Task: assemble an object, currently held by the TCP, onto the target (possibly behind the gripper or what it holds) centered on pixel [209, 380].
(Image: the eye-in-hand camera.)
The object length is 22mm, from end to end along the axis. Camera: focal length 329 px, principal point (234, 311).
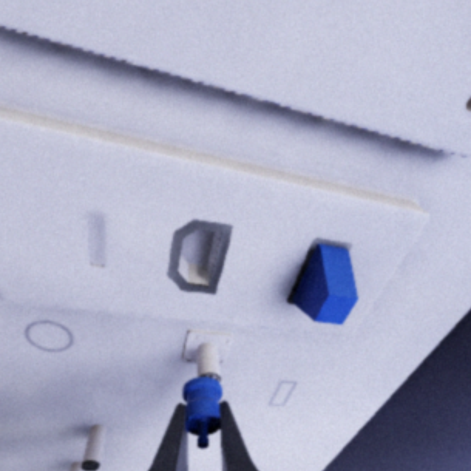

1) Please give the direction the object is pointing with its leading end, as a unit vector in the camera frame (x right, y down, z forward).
[-0.08, -0.64, 0.76]
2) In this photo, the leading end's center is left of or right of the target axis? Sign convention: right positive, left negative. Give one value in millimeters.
-2.5
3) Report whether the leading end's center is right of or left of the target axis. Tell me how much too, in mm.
Left, 2.5 mm
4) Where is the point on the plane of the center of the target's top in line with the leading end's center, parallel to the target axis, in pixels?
(202, 384)
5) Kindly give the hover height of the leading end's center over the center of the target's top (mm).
1.7 mm
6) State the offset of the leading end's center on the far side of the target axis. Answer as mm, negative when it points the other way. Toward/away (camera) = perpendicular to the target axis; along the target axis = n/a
1.8
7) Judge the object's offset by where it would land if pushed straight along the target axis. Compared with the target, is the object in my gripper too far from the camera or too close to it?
It's too far from the camera.
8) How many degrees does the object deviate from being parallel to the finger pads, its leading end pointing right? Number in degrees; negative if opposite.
0
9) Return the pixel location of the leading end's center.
(202, 388)
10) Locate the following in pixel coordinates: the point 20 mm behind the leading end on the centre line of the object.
(203, 441)
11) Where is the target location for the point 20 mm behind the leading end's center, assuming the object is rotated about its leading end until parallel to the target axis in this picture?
(204, 441)
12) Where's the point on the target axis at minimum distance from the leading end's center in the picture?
(209, 384)
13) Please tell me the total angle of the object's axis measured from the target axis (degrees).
2°
